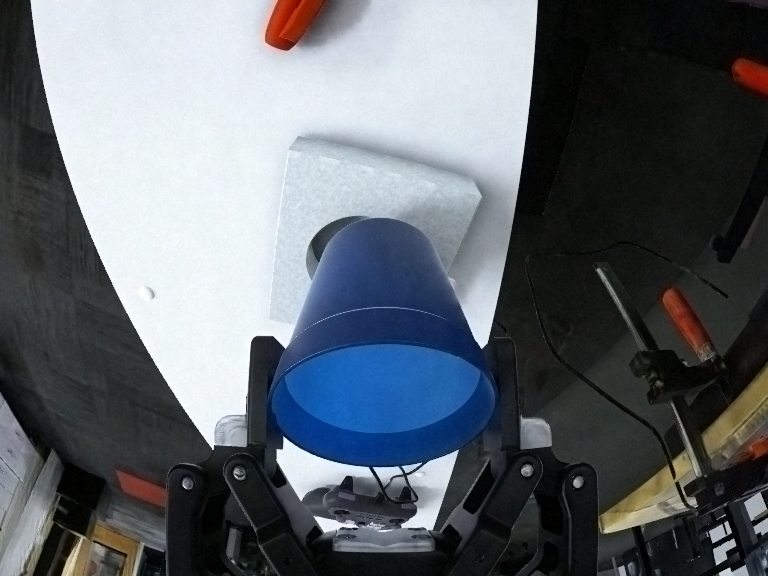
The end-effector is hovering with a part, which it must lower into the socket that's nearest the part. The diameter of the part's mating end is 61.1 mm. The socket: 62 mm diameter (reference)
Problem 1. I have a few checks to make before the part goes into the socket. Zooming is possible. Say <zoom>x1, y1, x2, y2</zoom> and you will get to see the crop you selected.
<zoom>160, 20, 600, 460</zoom>
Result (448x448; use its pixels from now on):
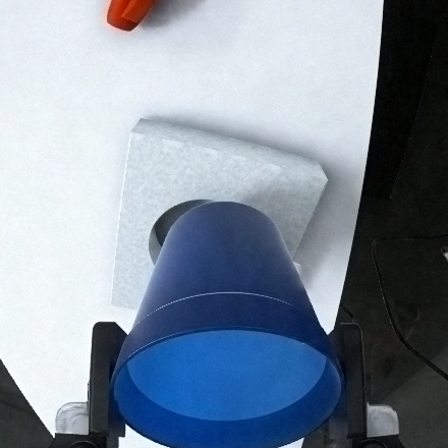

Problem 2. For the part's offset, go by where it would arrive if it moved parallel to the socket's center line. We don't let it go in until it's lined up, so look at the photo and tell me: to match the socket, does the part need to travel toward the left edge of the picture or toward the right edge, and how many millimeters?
Toward the left edge, 10 mm

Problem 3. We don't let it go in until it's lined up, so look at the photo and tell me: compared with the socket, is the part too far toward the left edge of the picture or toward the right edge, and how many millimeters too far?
Toward the right edge, 10 mm

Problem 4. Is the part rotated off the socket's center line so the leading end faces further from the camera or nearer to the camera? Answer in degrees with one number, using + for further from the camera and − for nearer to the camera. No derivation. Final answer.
-1

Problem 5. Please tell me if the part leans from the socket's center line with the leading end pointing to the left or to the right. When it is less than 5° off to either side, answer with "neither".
neither

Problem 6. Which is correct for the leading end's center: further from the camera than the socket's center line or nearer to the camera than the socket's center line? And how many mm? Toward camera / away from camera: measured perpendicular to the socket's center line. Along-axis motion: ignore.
16 mm nearer

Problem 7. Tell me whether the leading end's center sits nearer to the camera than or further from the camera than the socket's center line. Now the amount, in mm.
16 mm nearer

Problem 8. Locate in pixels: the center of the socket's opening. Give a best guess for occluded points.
(204, 249)

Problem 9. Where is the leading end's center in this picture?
(223, 251)

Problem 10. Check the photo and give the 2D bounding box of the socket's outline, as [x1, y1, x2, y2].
[148, 199, 260, 292]

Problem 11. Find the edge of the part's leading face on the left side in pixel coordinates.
(165, 249)

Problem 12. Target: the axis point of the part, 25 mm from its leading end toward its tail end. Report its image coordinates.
(224, 286)

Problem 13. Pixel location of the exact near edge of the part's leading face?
(227, 199)

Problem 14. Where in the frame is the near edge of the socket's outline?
(205, 199)

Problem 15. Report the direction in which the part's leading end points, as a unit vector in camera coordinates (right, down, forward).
[-0.02, -0.63, 0.78]

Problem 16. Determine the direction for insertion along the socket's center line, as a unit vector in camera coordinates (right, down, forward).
[0.00, -0.62, 0.79]

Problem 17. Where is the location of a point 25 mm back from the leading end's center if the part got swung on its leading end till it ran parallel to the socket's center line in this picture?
(223, 285)

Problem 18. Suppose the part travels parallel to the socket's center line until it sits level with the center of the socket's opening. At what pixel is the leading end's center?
(224, 225)
